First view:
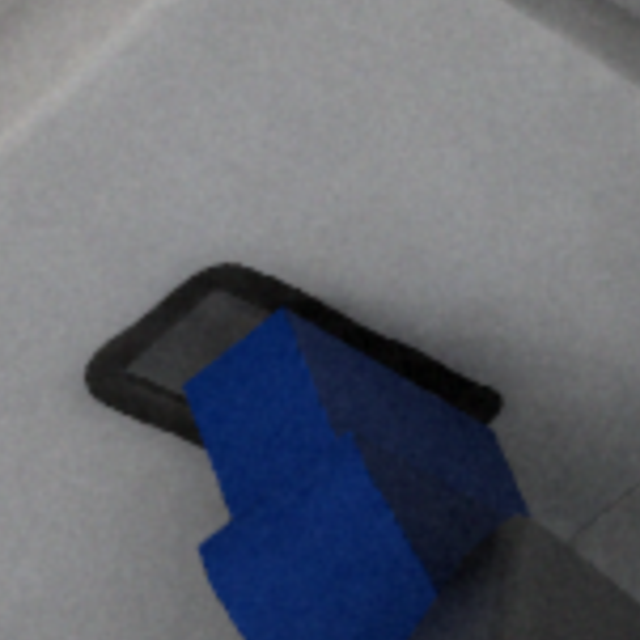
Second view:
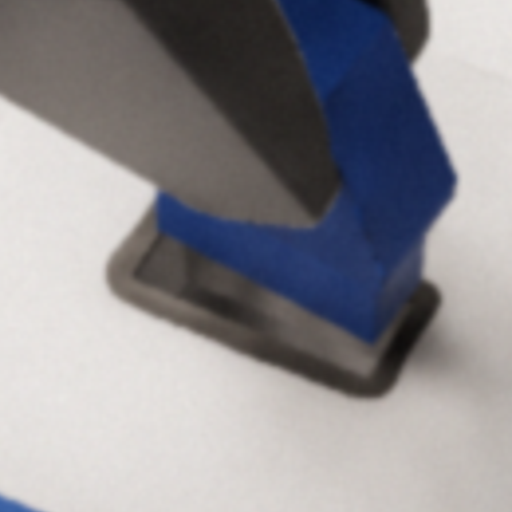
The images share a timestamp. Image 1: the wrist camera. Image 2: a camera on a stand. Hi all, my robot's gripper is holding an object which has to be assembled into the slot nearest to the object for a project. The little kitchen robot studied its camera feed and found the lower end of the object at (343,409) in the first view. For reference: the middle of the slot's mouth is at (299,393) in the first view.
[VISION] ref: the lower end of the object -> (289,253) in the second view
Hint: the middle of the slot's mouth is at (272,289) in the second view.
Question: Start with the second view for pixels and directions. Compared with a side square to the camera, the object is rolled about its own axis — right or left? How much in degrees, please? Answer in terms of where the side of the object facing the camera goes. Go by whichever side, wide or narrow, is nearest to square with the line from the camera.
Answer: 32° left
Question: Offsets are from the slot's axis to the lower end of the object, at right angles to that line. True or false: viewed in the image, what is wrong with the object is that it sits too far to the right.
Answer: True
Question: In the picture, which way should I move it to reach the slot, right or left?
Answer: left
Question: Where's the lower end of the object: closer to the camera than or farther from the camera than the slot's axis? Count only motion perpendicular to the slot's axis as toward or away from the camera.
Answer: farther
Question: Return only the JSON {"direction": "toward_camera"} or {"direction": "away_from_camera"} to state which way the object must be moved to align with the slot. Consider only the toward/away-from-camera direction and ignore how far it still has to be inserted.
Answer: {"direction": "toward_camera"}
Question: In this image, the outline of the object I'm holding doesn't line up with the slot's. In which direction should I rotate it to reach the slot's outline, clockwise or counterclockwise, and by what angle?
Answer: Counterclockwise, 5°.
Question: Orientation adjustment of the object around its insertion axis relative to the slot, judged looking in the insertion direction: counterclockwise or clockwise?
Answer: counterclockwise
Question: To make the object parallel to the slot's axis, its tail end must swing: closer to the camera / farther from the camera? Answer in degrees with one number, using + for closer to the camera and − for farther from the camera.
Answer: -1
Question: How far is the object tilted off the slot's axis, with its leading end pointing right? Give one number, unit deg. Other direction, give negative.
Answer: -2
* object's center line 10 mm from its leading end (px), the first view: (404,560)
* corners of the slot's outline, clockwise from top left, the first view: (115,376), (217,286), (471,410), (373,491)
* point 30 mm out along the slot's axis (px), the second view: (252,36)
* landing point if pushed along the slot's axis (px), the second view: (290,271)
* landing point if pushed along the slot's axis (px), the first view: (331,375)
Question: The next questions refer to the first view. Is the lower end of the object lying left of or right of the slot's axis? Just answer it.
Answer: right
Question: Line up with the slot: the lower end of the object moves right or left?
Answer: left
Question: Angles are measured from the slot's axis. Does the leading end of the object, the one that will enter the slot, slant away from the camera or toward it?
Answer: toward
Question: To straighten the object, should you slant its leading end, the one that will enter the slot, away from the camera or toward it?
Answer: away
